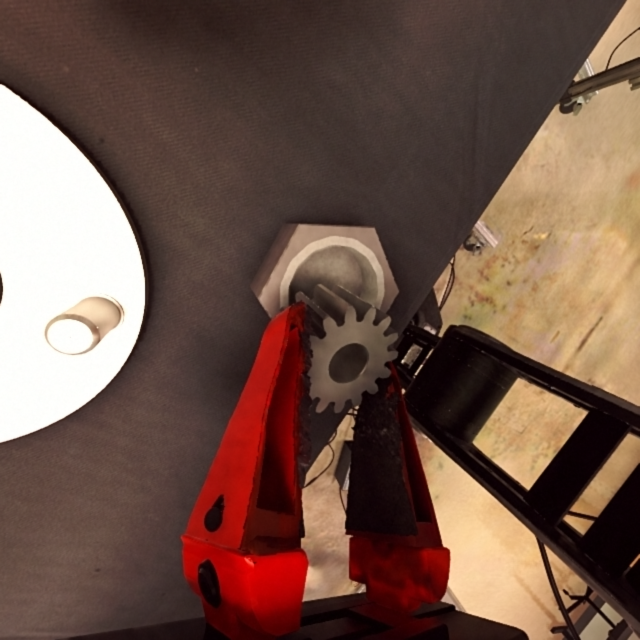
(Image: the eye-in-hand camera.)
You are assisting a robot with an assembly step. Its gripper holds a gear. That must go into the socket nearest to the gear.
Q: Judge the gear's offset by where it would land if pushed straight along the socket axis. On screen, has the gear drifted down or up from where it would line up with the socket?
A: Down
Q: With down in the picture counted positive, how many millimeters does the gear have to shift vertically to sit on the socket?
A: -12.7 mm
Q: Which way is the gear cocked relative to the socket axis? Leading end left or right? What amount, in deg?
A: left, 4°
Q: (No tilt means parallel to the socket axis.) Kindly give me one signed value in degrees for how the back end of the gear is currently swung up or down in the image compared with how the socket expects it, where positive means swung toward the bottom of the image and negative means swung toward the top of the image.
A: +6°
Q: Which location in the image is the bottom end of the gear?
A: (319, 332)
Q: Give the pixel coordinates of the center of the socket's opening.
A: (335, 295)
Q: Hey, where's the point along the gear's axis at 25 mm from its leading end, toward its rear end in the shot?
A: (349, 363)
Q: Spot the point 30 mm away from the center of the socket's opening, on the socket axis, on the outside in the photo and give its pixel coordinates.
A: (369, 314)
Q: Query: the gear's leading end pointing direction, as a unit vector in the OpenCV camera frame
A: [-0.41, -0.39, 0.83]
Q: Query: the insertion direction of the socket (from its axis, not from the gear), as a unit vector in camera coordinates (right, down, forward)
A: [-0.35, -0.30, 0.89]
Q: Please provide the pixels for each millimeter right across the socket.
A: 2.1
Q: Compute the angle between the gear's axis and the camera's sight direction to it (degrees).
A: 36°
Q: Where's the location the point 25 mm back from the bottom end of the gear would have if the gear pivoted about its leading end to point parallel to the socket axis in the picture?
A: (345, 357)
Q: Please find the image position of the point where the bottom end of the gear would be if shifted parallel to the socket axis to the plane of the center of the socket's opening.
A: (311, 325)
